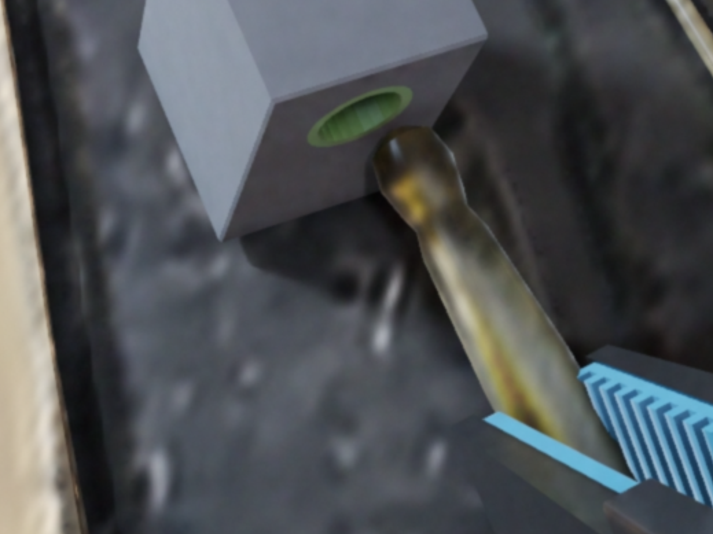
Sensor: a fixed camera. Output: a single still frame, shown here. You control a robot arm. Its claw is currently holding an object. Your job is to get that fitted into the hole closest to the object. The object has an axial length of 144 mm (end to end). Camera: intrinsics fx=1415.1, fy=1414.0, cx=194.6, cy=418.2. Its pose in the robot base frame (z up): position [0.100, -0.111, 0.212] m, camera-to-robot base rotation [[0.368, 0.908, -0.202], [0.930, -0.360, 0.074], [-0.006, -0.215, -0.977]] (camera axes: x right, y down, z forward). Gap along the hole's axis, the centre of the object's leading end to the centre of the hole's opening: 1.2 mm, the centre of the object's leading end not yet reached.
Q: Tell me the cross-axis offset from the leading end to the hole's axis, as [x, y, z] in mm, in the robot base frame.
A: [0.0, -6.0, 8.0]

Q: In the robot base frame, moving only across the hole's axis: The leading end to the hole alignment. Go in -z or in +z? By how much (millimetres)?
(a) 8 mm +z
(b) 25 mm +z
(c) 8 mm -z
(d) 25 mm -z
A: a

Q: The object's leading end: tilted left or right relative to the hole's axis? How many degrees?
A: Left, 3 deg

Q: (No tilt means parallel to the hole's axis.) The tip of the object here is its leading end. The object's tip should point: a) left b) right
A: b

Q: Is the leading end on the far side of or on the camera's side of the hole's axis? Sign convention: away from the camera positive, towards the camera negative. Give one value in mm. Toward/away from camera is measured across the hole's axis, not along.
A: 9

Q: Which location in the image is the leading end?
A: [396, 134]

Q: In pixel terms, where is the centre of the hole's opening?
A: [359, 117]

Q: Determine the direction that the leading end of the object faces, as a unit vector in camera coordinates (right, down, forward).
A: [-0.42, -0.88, 0.21]

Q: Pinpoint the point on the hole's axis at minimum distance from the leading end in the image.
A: [363, 124]

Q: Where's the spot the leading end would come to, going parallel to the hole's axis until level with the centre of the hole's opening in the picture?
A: [392, 126]

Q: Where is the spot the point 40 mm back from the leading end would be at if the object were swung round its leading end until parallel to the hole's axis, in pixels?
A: [514, 391]
